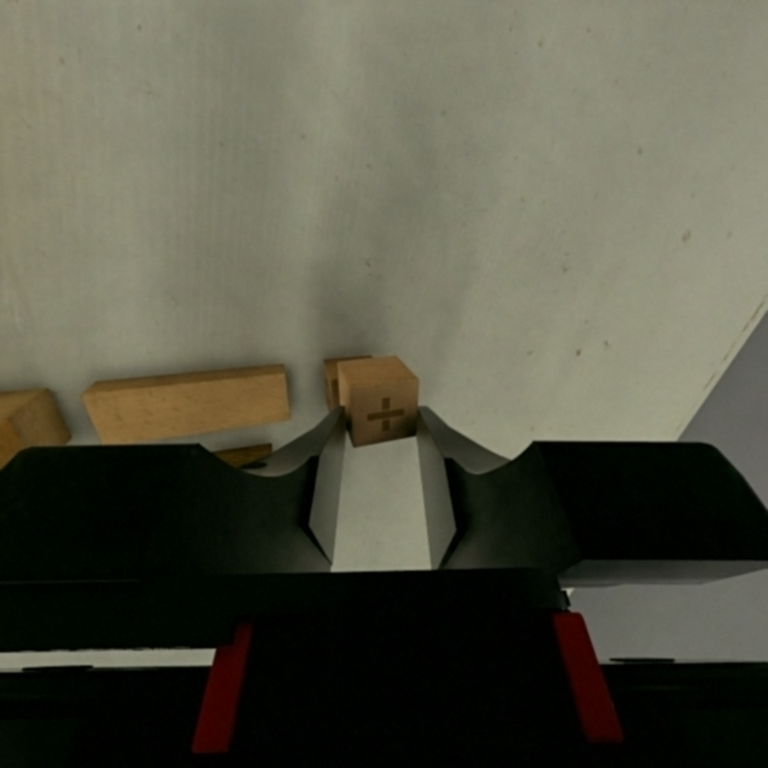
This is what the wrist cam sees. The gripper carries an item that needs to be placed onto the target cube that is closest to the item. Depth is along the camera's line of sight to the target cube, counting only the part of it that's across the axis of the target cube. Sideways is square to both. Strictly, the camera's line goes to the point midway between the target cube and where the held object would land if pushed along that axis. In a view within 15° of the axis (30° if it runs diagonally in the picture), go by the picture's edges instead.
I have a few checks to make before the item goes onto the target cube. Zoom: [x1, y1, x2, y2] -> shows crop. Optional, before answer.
[300, 260, 490, 450]
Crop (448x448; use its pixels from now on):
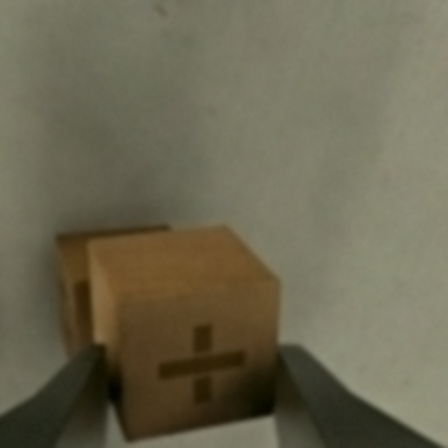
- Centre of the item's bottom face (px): (160,294)
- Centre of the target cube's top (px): (140,333)
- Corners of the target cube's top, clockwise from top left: (72,281), (204,267), (200,379), (78,397)
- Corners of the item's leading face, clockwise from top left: (87,238), (227,222), (225,344), (96,364)
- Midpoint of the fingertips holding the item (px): (187,357)
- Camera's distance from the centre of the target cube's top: 17.6 cm
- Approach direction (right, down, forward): [-0.30, -0.42, 0.85]
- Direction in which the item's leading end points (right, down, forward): [-0.30, -0.42, 0.86]
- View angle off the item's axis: 29 deg
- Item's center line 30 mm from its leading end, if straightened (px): (203,365)
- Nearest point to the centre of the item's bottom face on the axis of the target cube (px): (150,352)
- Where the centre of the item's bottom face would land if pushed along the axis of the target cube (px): (150,278)
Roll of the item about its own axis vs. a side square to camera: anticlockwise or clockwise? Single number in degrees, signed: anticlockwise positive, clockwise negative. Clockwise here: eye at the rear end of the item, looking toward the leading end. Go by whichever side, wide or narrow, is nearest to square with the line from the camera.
-26
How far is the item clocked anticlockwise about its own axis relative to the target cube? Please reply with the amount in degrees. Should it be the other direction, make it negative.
2
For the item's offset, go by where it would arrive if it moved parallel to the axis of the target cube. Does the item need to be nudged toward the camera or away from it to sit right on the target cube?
Away from it
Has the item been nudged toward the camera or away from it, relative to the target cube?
Toward it
